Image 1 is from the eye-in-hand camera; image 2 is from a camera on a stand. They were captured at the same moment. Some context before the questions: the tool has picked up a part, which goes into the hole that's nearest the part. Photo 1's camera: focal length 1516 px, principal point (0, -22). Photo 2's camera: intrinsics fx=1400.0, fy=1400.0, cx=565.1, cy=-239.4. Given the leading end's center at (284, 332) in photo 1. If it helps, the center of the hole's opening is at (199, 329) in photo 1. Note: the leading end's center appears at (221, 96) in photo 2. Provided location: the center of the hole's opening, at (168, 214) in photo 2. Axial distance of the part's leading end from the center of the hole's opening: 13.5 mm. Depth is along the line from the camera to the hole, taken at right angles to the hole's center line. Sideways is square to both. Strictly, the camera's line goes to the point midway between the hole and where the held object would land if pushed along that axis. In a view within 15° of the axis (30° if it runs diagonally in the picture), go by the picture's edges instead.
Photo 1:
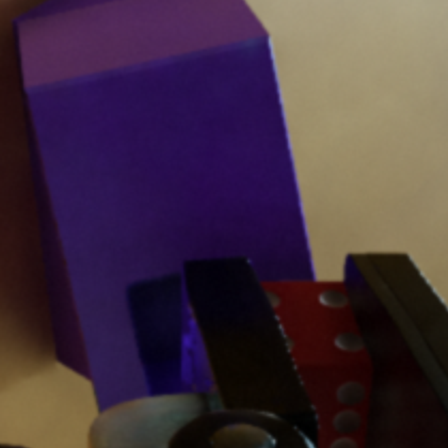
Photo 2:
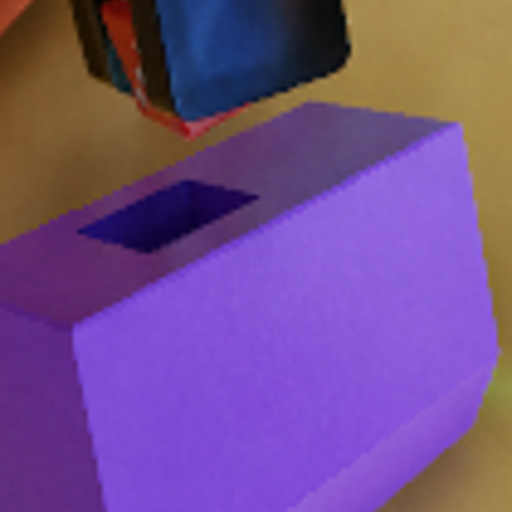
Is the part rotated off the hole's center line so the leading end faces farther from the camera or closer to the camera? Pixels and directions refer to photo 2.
farther
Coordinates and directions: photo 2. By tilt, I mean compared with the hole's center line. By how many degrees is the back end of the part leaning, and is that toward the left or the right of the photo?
11°, toward the left.
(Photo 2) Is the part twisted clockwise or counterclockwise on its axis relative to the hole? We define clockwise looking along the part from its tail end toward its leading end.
clockwise
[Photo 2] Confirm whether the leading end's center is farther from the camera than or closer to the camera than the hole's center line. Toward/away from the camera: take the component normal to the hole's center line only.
closer
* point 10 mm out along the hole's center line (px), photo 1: (211, 368)
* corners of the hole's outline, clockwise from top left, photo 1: (123, 284), (251, 257), (274, 373), (149, 400)
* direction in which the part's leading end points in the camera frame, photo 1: [-0.02, -0.41, 0.91]
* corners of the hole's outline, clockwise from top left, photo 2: (72, 232), (184, 178), (262, 196), (149, 254)
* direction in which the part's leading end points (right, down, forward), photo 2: [0.30, 0.93, 0.22]
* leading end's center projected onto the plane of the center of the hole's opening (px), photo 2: (242, 209)
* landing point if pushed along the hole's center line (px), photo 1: (262, 282)
